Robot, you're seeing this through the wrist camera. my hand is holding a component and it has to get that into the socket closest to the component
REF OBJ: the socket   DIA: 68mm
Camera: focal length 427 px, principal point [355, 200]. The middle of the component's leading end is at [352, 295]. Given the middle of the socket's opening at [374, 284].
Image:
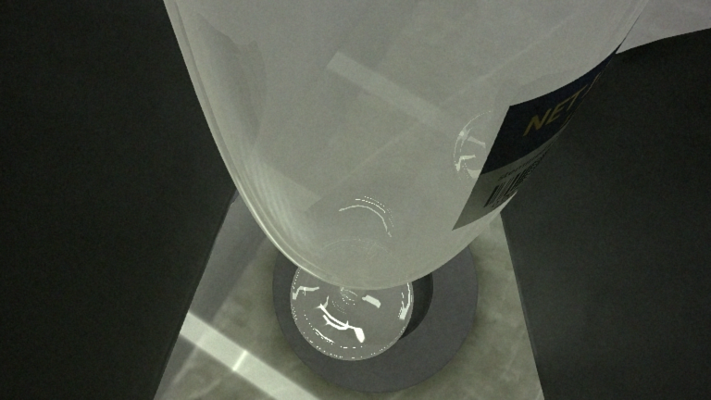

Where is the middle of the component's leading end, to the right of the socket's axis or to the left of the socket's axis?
Left
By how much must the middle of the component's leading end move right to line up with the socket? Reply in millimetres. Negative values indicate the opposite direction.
13.0
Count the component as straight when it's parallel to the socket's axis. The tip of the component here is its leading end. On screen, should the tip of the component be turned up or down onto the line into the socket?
up
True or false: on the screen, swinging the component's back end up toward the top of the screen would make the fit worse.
True
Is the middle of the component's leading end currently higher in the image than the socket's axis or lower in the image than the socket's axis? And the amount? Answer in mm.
Lower, 5.2 mm
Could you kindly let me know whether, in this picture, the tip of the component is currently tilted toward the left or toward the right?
The tip is tilted toward the left.
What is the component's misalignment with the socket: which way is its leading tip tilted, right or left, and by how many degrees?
Left, 2.7 degrees
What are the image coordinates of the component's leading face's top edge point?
[351, 237]
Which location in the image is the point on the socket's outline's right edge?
[433, 284]
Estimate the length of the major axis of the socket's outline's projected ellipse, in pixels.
119 px
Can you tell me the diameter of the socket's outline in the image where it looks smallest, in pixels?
116 px
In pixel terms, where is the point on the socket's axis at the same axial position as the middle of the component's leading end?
[375, 285]
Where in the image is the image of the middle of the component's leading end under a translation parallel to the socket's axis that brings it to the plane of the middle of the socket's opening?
[352, 293]
